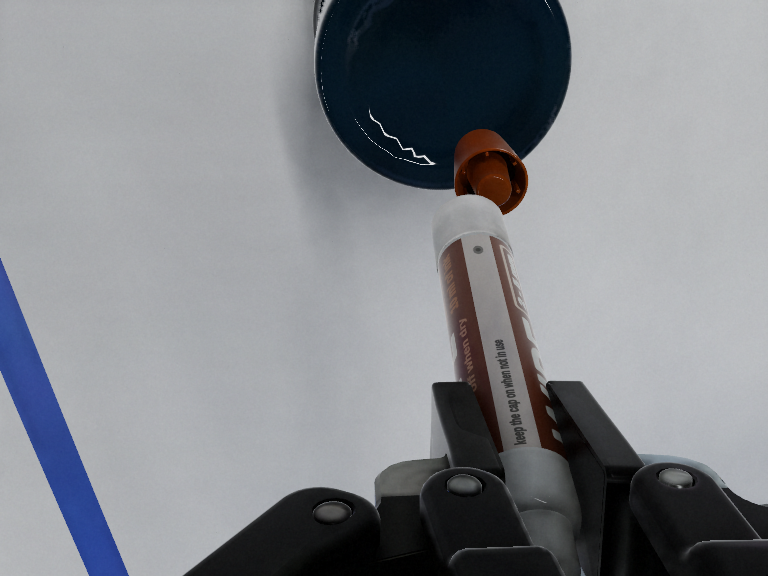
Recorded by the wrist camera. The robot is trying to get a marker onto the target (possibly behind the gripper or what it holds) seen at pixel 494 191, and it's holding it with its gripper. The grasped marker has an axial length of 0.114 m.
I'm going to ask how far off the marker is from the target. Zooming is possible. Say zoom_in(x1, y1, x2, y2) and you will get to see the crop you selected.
zoom_in(400, 120, 560, 280)
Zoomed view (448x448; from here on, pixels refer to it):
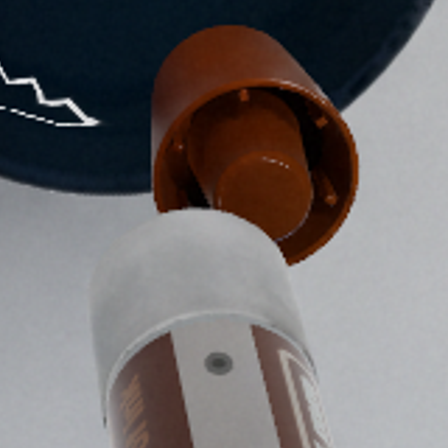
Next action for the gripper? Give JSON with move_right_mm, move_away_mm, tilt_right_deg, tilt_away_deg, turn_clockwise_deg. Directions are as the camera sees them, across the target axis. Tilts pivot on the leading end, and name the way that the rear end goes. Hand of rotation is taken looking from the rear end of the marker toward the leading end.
{"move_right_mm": 8.8, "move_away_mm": -3.8, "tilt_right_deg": 2, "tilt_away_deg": -10, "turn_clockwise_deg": 0}
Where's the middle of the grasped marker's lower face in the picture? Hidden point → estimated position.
[187, 295]
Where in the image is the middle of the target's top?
[264, 200]
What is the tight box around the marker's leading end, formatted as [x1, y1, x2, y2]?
[85, 207, 290, 379]
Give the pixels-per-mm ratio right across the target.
11.5
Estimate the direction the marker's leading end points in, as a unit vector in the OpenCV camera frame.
[-0.04, -0.60, 0.80]
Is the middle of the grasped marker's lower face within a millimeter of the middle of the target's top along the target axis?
No
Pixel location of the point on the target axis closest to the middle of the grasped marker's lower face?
[273, 225]
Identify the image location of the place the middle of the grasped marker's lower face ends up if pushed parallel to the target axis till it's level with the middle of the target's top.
[180, 269]
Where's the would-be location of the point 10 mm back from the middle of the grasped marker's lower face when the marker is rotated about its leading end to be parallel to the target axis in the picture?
[199, 341]
